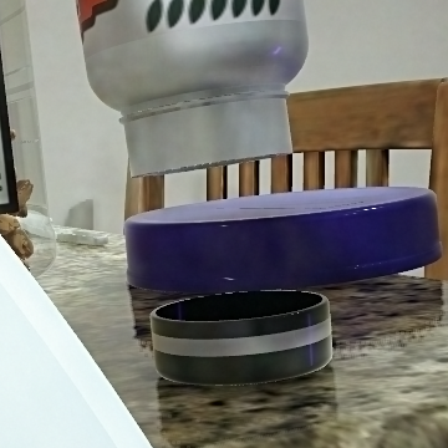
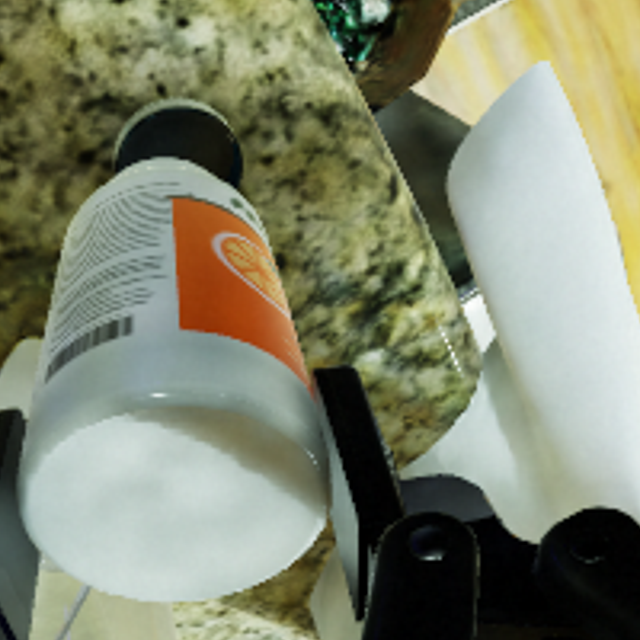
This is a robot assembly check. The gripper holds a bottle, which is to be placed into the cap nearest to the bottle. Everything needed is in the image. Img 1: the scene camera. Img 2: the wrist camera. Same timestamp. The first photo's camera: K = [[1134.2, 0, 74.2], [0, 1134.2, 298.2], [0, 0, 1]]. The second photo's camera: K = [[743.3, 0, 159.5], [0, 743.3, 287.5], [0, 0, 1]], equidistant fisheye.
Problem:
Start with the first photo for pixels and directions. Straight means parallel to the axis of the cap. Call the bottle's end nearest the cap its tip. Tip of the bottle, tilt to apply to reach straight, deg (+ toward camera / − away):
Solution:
-4.0°
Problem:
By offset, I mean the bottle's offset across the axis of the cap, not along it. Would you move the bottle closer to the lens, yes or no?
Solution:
Yes
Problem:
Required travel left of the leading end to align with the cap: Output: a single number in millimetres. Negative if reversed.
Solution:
-3.2
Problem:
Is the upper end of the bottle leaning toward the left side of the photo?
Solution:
Yes
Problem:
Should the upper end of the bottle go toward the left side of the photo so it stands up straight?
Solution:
No
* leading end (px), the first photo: (211, 165)
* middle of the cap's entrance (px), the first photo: (238, 305)
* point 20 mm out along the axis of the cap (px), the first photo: (230, 216)
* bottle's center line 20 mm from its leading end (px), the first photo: (199, 77)
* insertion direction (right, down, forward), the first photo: [0.11, 0.98, 0.14]
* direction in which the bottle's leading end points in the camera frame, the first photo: [0.15, 0.99, 0.07]
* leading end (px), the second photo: (164, 221)
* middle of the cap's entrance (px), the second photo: (179, 169)
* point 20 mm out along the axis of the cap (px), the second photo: (187, 192)
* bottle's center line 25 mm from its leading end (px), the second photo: (166, 267)
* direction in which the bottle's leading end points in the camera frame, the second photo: [-0.01, -0.51, 0.86]
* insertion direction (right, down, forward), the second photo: [-0.08, -0.46, 0.88]
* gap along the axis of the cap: 31.3 mm
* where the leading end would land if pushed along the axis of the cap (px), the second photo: (155, 182)
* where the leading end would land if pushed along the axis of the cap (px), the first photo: (223, 300)
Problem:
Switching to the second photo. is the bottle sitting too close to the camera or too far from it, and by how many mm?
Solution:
too far from the camera, 2.2 mm
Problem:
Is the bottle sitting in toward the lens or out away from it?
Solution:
out
